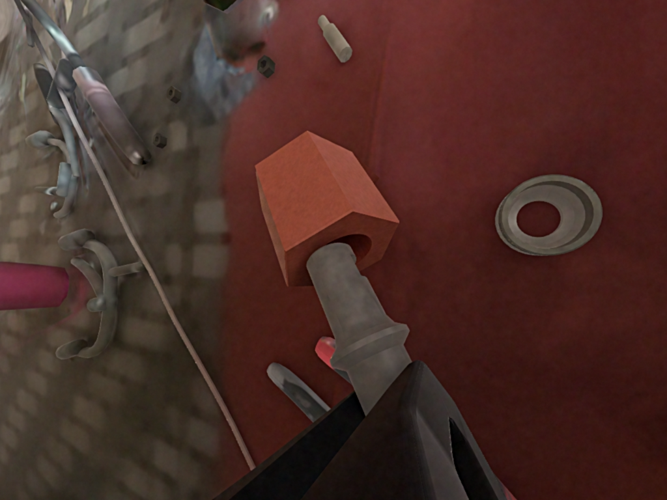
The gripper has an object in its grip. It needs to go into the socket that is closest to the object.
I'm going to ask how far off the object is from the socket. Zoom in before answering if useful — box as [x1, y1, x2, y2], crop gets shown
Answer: [190, 120, 450, 380]
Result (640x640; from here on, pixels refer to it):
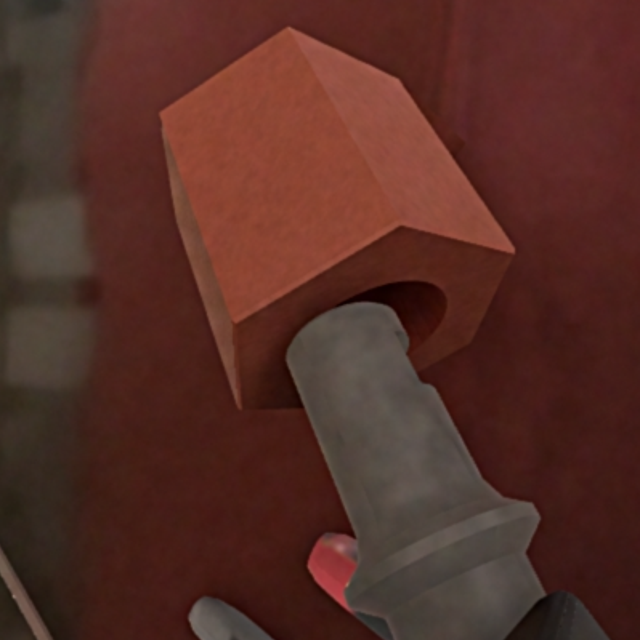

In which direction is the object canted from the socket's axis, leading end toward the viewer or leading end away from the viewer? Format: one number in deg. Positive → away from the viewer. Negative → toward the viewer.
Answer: -0.5

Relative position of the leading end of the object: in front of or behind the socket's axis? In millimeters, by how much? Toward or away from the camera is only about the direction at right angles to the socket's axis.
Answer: 7.7 mm in front

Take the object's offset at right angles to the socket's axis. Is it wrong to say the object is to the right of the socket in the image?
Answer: Yes

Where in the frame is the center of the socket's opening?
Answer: (373, 334)

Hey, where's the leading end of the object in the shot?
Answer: (340, 334)

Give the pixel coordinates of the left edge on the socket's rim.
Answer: (298, 369)

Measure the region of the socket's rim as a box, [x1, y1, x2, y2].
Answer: [295, 280, 447, 380]

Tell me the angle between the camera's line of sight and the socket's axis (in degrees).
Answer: 62.0

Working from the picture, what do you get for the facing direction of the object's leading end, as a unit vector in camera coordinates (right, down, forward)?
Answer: [-0.38, -0.79, 0.49]

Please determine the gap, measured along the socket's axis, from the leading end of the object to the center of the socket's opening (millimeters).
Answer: 1.9

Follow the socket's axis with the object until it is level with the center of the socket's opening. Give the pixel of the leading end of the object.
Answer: (335, 323)

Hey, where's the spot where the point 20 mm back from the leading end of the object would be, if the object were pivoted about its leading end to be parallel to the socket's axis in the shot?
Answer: (399, 464)

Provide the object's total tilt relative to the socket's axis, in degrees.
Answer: 0.5
